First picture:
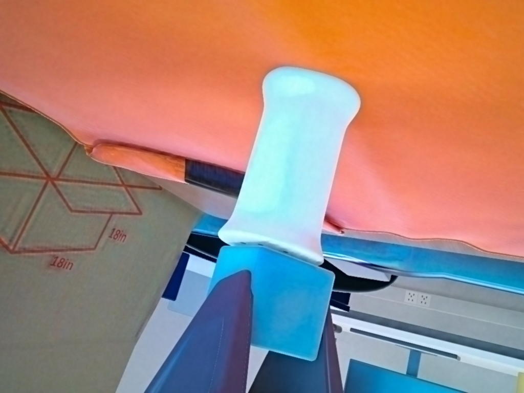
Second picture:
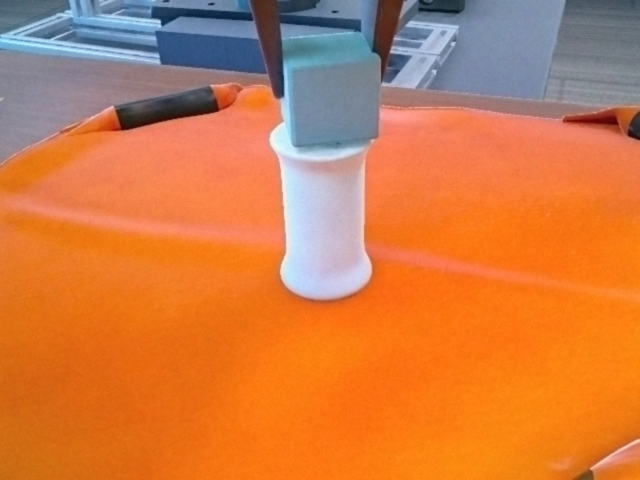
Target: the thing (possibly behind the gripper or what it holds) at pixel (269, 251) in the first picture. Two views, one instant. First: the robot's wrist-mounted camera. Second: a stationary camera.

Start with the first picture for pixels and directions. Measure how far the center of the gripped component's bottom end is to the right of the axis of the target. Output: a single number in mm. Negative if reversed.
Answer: +2

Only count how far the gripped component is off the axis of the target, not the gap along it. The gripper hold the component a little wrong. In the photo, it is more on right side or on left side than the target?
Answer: Right side

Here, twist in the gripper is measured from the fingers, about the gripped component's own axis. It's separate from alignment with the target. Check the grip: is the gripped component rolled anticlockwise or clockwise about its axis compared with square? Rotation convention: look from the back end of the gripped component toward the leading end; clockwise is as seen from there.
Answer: Anticlockwise

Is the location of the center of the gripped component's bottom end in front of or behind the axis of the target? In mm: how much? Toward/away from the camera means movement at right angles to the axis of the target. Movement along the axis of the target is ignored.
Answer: 0 mm
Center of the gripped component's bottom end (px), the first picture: x=277, y=258
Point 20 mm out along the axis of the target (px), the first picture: x=249, y=326
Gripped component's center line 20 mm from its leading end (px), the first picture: x=257, y=333
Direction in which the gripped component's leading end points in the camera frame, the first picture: [0.26, -0.93, 0.26]
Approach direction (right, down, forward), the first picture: [0.26, -0.93, 0.26]
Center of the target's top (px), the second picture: x=321, y=133
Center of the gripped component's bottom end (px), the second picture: x=328, y=127
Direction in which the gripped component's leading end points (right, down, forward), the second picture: [0.03, 0.82, 0.56]
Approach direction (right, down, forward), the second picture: [0.04, 0.83, 0.56]
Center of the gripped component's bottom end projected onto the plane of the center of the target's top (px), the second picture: x=328, y=130
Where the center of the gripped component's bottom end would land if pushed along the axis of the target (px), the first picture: x=278, y=254

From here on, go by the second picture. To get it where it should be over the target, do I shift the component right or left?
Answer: left
